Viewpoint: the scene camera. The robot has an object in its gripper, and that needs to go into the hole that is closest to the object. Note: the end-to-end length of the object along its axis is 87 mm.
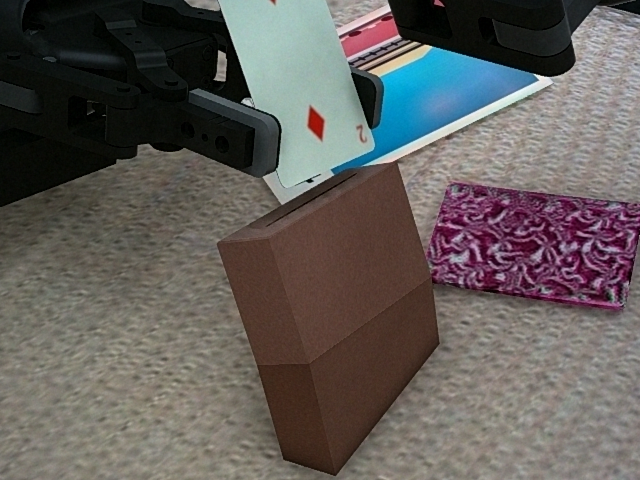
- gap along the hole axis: 11.0 mm
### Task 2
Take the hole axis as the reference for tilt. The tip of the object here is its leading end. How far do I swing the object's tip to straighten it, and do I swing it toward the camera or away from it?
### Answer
7°, away from the camera
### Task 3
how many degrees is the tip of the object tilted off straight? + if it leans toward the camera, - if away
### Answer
+7°
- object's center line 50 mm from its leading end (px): (286, 38)
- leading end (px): (331, 168)
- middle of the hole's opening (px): (312, 199)
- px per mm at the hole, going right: 2.7
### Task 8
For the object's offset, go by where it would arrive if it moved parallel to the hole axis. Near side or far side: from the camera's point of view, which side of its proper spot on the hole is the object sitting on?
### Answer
Near side
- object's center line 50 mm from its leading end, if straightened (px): (290, 37)
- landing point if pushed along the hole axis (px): (340, 196)
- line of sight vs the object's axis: 86 deg
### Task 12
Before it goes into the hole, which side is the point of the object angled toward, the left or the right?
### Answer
It's angled toward the right.
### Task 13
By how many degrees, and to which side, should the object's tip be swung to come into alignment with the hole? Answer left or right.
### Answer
2 degrees, left
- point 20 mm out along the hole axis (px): (296, 148)
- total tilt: 7 deg
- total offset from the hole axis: 14.6 mm
